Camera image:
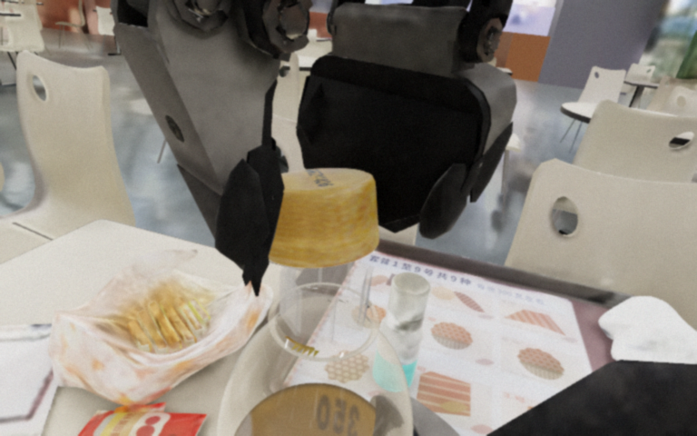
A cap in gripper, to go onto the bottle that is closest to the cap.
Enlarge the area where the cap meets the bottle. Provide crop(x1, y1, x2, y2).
crop(230, 150, 410, 330)
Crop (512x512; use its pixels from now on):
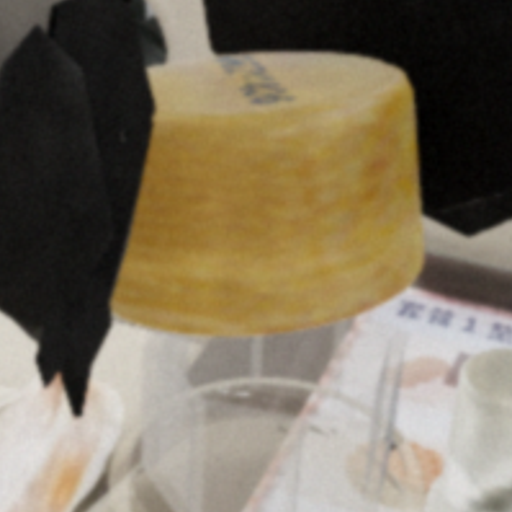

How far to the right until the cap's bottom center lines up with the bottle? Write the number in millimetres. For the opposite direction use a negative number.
2.1

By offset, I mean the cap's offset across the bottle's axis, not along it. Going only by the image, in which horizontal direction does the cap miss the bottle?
Leftward

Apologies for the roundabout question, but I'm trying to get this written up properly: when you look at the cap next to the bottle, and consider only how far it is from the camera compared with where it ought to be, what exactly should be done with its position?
Move it closer to the camera

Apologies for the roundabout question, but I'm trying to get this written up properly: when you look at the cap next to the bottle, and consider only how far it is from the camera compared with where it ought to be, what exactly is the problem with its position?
It's too far from the camera

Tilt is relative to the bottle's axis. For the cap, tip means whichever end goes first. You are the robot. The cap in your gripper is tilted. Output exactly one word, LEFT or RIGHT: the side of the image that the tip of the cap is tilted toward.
RIGHT

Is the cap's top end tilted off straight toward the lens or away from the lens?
Away from the lens, 10 degrees.

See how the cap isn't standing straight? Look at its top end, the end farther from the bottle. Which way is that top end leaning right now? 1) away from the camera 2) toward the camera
1
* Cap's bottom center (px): (260, 270)
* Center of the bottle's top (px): (278, 341)
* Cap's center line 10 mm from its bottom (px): (251, 161)
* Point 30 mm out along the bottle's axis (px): (306, 21)
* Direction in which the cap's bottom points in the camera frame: [0.06, 0.95, 0.30]
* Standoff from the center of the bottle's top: 5.9 mm
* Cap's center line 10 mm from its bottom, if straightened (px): (268, 169)
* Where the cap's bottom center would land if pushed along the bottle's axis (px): (256, 325)
